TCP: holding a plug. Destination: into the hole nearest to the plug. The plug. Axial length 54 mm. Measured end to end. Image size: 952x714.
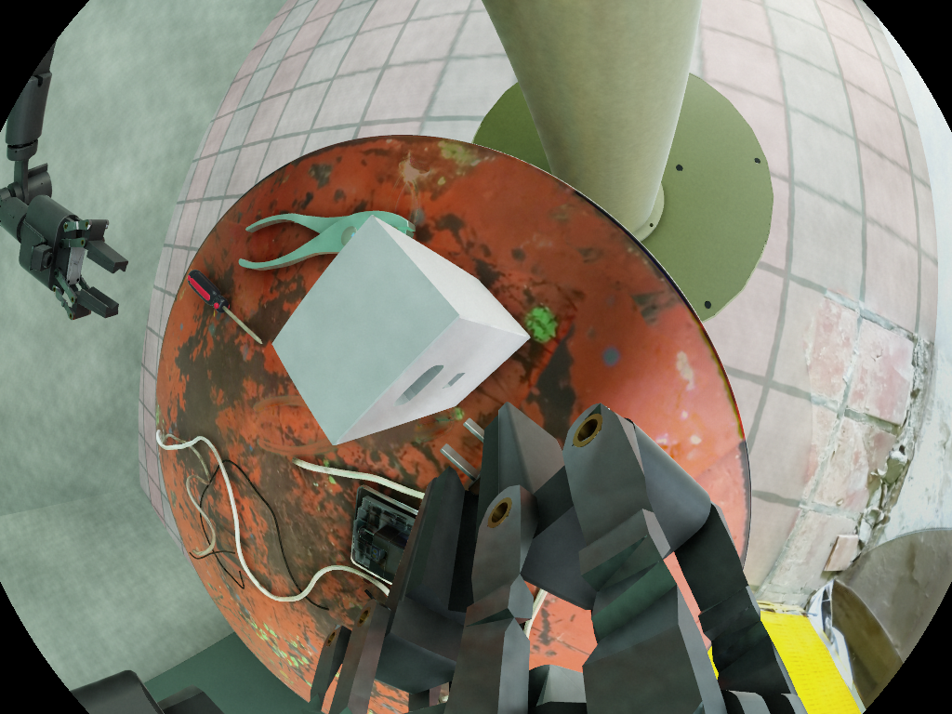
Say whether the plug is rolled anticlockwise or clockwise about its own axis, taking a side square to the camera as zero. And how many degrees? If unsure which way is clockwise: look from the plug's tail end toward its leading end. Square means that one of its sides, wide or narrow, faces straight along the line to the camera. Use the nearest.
Anticlockwise, 23.4°
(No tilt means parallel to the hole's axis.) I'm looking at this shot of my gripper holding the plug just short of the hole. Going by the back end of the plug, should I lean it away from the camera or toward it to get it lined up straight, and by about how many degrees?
Toward the camera, 3.7°
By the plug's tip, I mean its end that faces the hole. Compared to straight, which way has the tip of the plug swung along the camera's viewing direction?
Toward the camera
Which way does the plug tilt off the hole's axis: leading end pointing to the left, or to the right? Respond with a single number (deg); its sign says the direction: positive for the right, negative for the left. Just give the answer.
-9.2
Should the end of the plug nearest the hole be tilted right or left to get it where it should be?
right
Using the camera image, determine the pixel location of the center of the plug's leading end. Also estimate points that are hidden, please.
(454, 434)
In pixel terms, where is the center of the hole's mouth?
(418, 386)
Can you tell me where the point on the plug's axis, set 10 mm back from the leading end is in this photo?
(475, 453)
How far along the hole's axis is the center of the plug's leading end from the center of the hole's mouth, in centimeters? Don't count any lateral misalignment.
2.1 cm
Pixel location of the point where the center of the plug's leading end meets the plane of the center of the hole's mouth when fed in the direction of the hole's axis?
(417, 387)
